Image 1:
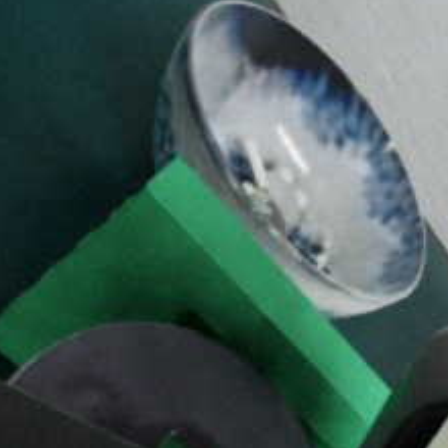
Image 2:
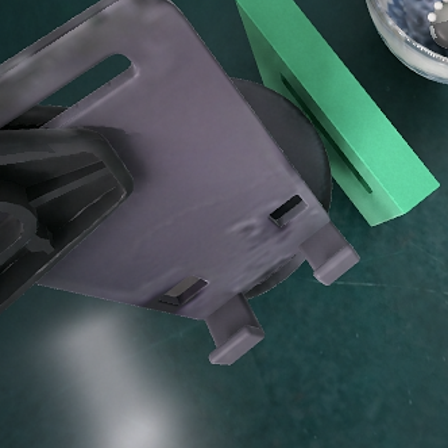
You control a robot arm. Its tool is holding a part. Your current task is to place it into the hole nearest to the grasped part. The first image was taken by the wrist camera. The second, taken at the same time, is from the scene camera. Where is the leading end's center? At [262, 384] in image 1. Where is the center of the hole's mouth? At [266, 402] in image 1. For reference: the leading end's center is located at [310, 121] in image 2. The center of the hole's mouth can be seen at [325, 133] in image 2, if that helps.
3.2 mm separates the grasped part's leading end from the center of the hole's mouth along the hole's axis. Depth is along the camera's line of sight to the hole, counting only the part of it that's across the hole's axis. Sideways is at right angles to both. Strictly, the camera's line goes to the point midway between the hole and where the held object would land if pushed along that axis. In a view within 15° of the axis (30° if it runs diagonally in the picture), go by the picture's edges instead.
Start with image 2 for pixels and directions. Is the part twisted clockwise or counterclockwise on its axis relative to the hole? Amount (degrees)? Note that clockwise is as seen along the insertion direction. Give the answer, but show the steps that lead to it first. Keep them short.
Across its leading end, its midline runs from [293, 99] to [327, 143]
Matched to the hole, that would run from [293, 99] to [327, 142]
So it's rolled about 1° clockwise
Answer: Clockwise, 1 degree

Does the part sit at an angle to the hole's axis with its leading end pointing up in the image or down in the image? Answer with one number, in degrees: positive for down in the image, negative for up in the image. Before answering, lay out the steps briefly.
Leading end at [310, 121]
50 mm back along its center line: [204, 198]
If it were straight, that would be at [200, 196]
The difference has a component of 3.8 px down in the image
At about 2.76 px/mm, that's 3.8 / 2.76 = 1.4 mm
Its back end leans asin(1.4 / 50) = 2° that way, so its leading end points up in the image
Answer: -2

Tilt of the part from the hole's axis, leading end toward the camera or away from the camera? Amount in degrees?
Toward, 4 degrees

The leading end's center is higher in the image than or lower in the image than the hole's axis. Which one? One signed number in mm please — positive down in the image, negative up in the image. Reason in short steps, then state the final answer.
Leading end at [310, 121], hole at [325, 133]
Gap along the axis ≈ 3.2 mm
Pushed straight in, it lands at [316, 116]
Its miss has a component of 18.9 px up in the image
Scale that way ≈ 2.52 px/mm
Offset = 18.9 / 2.52 = 7.5 mm
Answer: -7.5

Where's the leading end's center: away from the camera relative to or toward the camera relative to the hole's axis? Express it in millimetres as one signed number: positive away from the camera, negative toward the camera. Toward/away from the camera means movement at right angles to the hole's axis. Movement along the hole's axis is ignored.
-4.5

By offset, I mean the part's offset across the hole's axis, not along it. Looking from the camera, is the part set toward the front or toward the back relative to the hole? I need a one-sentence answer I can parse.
It is set toward the front.

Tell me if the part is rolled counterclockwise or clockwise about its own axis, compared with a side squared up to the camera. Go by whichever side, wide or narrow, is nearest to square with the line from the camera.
Counterclockwise
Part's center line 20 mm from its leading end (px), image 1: [231, 439]
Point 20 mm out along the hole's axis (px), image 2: [285, 161]
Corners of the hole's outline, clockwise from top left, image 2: [279, 70], [373, 191], [369, 194], [281, 81]
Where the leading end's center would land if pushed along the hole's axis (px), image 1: [266, 376]

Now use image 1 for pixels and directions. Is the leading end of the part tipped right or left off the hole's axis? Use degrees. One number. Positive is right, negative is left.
1

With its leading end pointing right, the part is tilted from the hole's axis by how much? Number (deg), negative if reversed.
1
